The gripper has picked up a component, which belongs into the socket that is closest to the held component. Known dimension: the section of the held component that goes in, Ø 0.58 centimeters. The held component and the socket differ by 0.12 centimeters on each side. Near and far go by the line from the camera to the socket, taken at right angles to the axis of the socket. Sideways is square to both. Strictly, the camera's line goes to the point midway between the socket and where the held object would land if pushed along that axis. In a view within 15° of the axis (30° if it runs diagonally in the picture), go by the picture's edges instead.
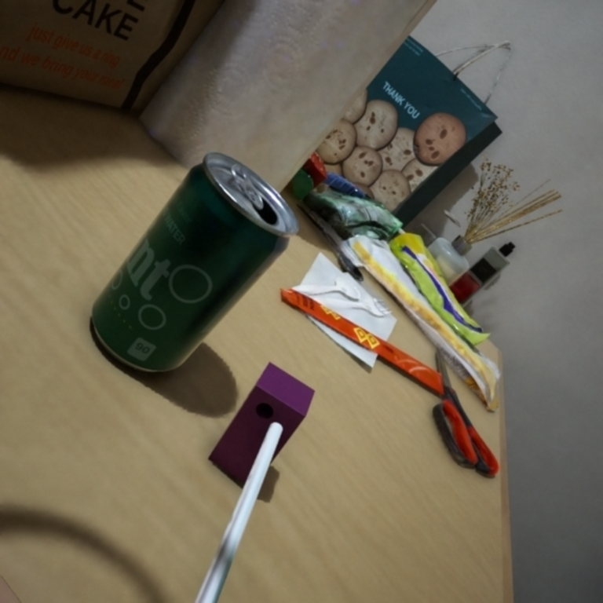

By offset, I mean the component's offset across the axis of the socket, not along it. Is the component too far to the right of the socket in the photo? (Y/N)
Y
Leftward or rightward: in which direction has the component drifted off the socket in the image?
Rightward
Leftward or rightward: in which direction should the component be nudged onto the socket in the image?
Leftward
